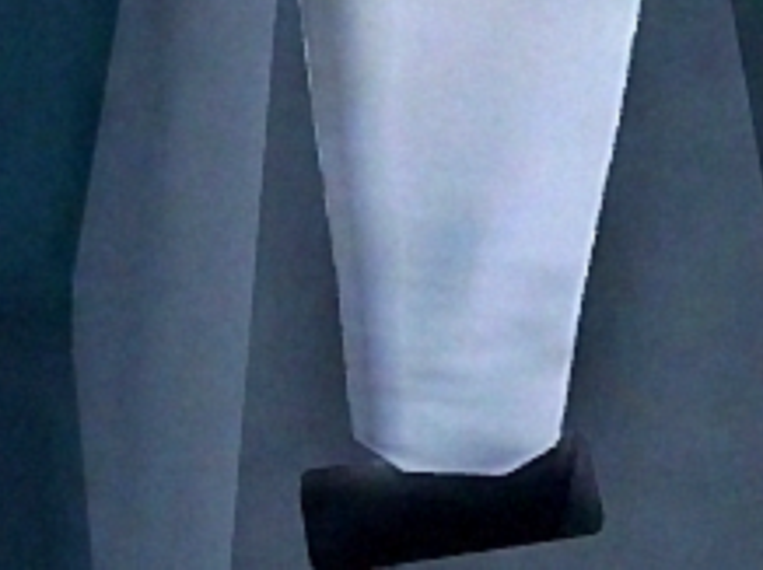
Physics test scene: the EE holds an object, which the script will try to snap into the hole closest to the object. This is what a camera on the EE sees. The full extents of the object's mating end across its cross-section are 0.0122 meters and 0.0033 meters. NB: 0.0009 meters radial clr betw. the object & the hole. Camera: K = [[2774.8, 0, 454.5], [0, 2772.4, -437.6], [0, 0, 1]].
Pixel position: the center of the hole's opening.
[451, 502]
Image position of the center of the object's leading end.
[455, 448]
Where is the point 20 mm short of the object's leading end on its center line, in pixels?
[461, 242]
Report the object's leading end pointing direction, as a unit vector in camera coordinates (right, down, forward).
[-0.01, 0.66, 0.75]
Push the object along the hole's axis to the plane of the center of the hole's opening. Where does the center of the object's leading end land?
[451, 468]
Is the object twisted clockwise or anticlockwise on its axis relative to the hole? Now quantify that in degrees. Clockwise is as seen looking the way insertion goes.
11.8 degrees clockwise
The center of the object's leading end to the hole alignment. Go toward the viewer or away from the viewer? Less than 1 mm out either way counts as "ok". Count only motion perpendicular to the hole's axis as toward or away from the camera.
toward
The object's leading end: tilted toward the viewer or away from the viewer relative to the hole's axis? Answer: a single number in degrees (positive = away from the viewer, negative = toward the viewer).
-0.5
